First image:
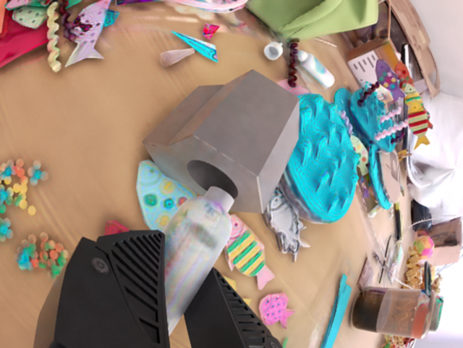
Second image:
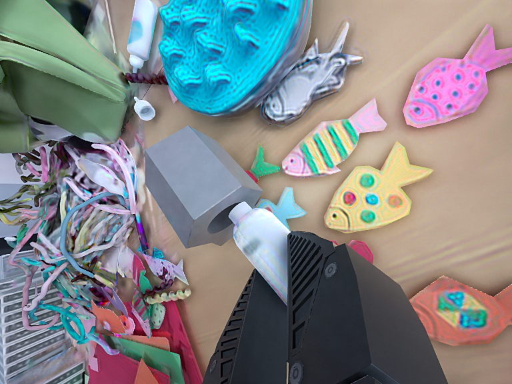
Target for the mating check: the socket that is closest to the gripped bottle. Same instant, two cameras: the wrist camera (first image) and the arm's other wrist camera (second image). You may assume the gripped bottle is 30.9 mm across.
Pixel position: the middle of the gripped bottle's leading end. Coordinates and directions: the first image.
[221, 195]
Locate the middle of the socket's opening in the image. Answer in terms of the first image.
[211, 181]
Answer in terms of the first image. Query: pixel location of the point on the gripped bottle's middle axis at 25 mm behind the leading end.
[197, 233]
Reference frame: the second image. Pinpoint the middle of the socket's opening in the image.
[227, 218]
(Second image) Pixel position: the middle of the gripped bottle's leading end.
[237, 209]
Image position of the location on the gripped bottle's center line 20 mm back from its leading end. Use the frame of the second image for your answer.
[256, 231]
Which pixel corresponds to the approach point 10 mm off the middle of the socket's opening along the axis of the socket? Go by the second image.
[235, 229]
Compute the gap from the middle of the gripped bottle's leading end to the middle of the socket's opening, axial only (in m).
0.0015
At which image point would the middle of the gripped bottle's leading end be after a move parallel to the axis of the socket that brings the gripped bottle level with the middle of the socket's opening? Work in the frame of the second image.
[236, 208]
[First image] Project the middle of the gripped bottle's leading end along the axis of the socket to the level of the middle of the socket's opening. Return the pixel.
[223, 192]
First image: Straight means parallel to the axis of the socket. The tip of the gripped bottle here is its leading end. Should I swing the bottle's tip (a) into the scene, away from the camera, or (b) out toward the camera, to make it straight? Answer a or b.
a
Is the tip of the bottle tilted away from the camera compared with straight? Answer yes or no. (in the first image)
no
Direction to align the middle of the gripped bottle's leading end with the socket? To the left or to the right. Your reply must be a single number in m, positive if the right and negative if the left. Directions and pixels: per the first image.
-0.0088
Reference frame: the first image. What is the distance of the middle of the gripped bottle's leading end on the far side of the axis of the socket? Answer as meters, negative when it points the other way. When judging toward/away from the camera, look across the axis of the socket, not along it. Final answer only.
0.0048
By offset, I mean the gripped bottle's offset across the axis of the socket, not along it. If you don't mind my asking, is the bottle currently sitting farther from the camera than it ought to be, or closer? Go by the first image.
farther
